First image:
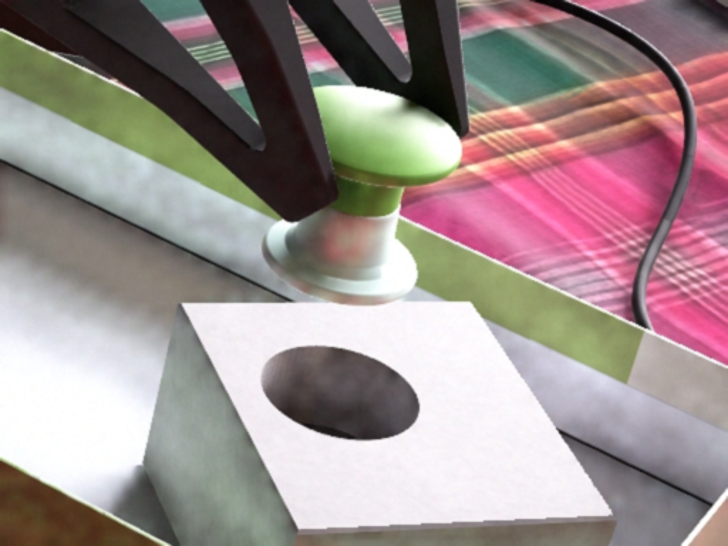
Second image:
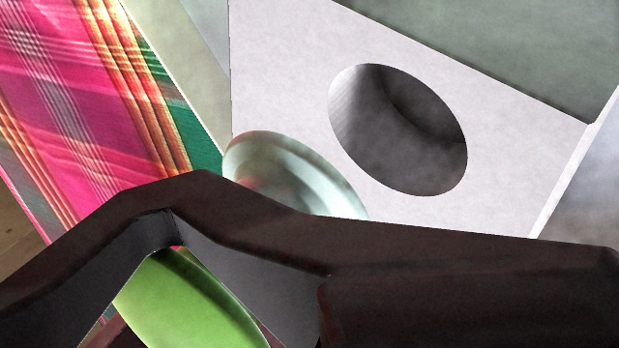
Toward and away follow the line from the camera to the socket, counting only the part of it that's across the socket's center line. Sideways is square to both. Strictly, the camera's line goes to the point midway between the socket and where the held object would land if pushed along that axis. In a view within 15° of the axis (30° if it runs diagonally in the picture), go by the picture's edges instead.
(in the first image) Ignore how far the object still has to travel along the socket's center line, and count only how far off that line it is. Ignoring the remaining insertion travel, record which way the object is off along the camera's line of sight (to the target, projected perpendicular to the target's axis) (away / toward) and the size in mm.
Toward, 5 mm
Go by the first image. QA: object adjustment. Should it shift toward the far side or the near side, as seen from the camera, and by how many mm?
Far side, 5 mm
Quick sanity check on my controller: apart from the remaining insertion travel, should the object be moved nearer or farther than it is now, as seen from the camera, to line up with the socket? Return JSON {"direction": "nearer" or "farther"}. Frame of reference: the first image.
{"direction": "farther"}
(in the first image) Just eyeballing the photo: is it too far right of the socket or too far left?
It's too far left.
